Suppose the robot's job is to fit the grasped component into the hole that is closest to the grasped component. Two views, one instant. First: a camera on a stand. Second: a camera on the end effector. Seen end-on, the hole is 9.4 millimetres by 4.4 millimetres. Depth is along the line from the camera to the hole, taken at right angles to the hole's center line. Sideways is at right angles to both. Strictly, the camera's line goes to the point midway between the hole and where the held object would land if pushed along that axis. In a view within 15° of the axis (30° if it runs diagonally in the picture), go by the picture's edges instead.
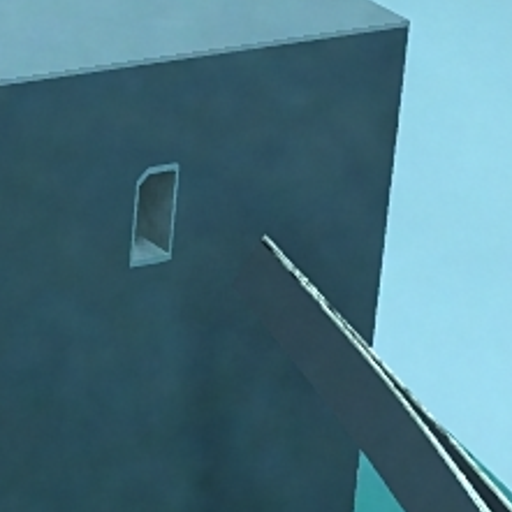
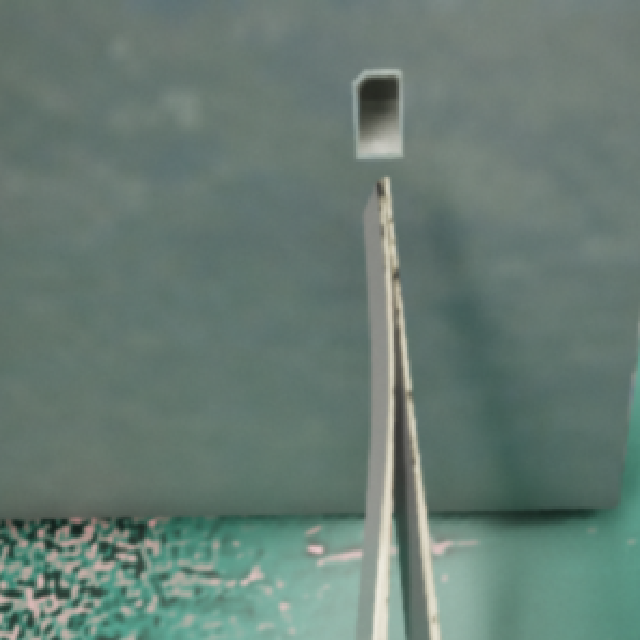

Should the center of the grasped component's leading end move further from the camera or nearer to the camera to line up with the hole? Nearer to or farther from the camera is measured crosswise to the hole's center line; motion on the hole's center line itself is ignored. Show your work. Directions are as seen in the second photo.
The second photo: leading end at [376, 193], hole at [378, 115]
The first photo: leading end at [247, 258], hole at [154, 215]
Let g be the gap along the axis, d the offset away from the second photo's camera, and s the offset to the right in the second photo
s ≈ -0.2 mm
In the second photo it looks 7.4 mm out along the axis: 0.53 g + 0.85 d = 7.4
In the first photo it looks -1.3 mm across the axis (down is positive): 0.85 d - 0.53 s = -1.3
Solving: g = 16.6 mm, d = -1.7 mm
=> Further
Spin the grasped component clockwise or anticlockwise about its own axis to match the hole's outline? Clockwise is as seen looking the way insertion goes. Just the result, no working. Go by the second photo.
Anticlockwise
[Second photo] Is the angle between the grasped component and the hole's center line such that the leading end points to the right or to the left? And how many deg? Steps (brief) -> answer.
Leading end at [376, 193]
30 mm back along its center line: [385, 478]
If it were straight, that would be at [376, 404]
The difference has a component of 9.3 px to the right
At about 11.67 px/mm, that's 9.3 / 11.67 = 0.8 mm
Its back end leans asin(0.8 / 30) = 2° that way, so its leading end points to the left
=> 2° left
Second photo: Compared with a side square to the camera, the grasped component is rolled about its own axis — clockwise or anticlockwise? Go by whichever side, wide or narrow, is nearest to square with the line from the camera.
Clockwise
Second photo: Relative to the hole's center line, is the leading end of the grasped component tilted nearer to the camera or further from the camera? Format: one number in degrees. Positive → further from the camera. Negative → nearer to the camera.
-21
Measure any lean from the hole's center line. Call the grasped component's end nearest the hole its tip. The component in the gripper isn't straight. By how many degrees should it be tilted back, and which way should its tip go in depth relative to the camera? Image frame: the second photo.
21°, tip away from the camera
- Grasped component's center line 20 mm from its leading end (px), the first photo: [355, 396]
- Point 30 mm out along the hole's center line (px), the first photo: [327, 323]
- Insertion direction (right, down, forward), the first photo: [-0.54, -0.37, 0.76]
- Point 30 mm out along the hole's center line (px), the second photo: [378, 294]
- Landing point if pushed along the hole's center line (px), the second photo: [376, 101]
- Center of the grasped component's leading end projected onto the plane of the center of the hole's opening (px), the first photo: [154, 200]
